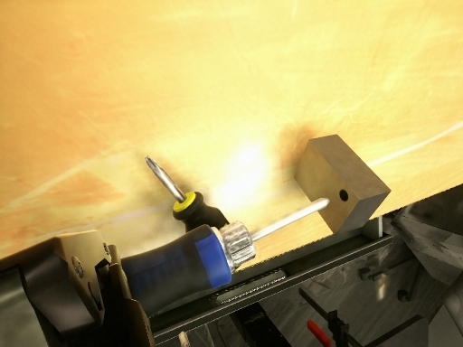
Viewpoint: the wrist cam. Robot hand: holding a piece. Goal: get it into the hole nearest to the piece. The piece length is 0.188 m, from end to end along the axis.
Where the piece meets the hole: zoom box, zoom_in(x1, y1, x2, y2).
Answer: zoom_in(280, 160, 380, 260)
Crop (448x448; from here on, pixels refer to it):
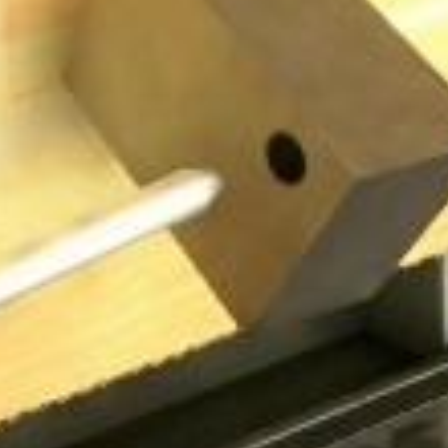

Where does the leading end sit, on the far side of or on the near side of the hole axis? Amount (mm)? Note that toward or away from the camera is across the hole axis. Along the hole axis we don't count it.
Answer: far side, 3 mm

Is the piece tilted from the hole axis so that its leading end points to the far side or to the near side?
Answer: near side

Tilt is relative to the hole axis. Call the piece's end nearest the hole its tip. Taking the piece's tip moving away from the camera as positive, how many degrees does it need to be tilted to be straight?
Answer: 8°

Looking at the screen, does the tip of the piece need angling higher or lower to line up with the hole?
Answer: Lower

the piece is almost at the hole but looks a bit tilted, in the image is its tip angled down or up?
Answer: its tip is angled up.
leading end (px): (215, 179)
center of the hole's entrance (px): (285, 158)
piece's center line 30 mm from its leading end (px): (34, 261)
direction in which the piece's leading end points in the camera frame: [0.90, -0.35, 0.24]
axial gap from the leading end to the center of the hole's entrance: 10 mm
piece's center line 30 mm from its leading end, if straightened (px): (35, 230)
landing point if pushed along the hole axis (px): (271, 164)
